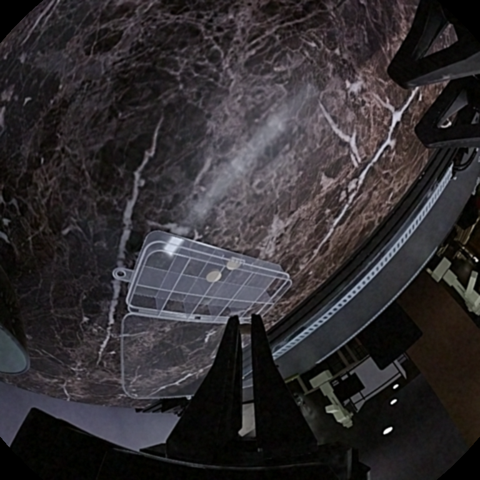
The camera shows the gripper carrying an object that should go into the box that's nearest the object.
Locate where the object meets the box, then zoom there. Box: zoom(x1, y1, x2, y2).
zoom(170, 240, 270, 340)
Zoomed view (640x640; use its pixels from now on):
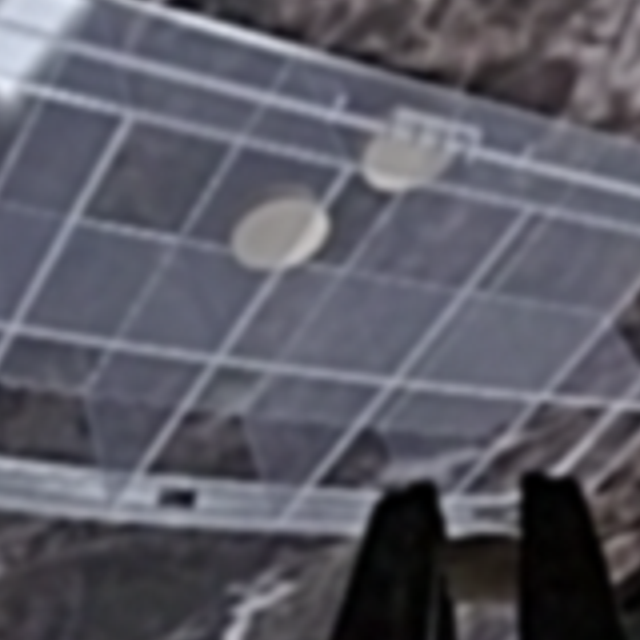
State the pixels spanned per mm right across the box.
8.9
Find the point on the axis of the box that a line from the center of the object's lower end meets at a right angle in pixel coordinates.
(491, 541)
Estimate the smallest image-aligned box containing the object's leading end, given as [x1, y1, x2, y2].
[427, 517, 549, 567]
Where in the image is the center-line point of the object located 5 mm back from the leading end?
(488, 589)
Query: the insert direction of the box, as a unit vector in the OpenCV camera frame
[-0.36, -0.58, 0.73]
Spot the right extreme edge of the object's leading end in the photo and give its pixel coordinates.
(549, 537)
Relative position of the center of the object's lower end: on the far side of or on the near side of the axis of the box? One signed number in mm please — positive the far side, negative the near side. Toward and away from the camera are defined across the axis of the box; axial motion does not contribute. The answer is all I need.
0.2
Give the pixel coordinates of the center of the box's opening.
(374, 284)
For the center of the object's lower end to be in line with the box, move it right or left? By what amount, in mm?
0.4 mm right
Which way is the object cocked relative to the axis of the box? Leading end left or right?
Right
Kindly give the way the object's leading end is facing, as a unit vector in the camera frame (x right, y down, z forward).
[0.00, -0.68, 0.73]
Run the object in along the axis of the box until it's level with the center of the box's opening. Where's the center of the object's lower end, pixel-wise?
(371, 287)
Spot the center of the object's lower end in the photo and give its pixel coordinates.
(488, 543)
